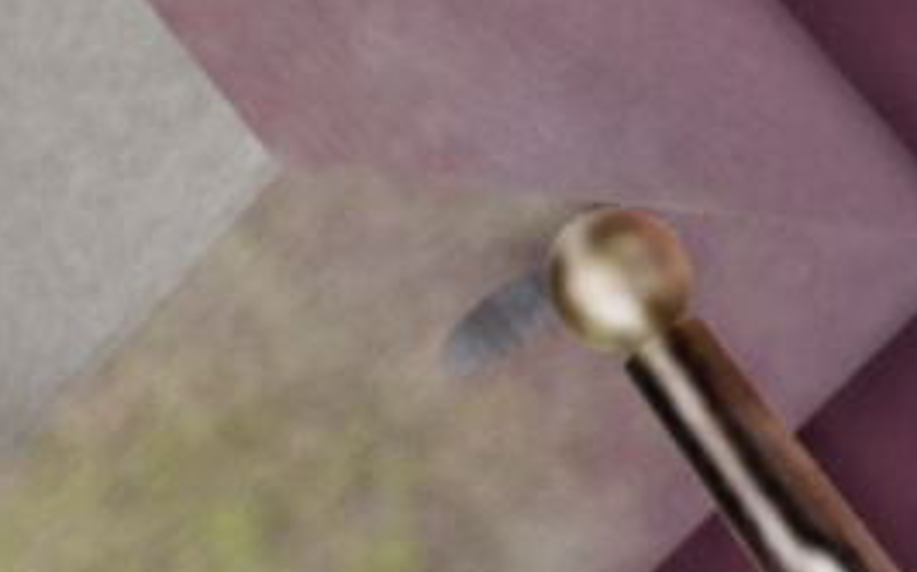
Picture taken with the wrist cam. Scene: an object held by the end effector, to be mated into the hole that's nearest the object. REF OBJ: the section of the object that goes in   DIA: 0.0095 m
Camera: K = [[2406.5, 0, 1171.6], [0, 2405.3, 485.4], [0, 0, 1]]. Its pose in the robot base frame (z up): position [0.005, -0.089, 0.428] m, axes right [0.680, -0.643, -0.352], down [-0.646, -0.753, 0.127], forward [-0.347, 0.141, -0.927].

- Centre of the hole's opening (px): (506,320)

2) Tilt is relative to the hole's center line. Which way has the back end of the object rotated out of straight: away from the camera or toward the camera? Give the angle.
Away from the camera, 3°

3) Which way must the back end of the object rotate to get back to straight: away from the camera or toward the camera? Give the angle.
Toward the camera, 3°

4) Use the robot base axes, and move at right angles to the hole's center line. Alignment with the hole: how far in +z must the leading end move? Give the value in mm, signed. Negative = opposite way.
-2

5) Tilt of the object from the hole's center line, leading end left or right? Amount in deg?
2° right
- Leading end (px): (576,223)

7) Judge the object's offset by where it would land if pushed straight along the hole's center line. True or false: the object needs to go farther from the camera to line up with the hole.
True

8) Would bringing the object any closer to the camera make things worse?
Yes

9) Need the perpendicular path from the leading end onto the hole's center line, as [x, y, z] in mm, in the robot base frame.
[-9.9, 0.0, -2.0]

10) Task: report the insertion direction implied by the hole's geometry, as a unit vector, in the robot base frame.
[0.00, 1.00, 0.00]
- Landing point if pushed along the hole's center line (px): (575,222)
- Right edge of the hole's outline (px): (572,270)
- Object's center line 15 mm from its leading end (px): (709,400)

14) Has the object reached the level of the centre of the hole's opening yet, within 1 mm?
Yes
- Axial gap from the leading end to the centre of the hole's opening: 0 mm
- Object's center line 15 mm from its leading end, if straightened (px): (715,392)
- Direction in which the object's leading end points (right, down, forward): [-0.61, -0.79, 0.10]
